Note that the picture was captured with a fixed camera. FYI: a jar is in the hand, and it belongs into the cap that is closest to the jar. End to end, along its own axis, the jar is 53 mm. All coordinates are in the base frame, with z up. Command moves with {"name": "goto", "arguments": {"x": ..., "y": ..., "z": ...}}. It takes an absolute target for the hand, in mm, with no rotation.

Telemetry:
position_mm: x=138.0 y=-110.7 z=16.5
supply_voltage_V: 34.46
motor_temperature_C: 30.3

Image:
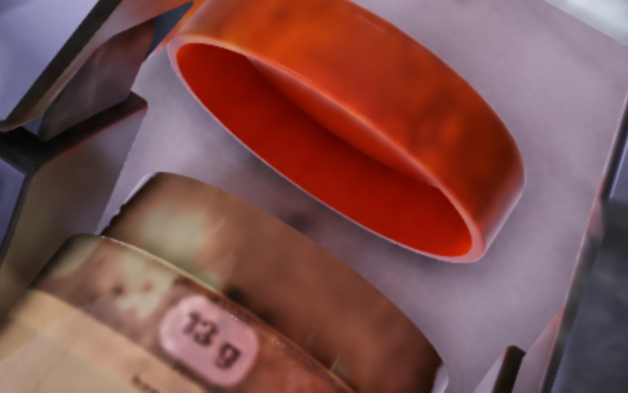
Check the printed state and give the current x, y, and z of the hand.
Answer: x=138.0 y=-110.7 z=16.5
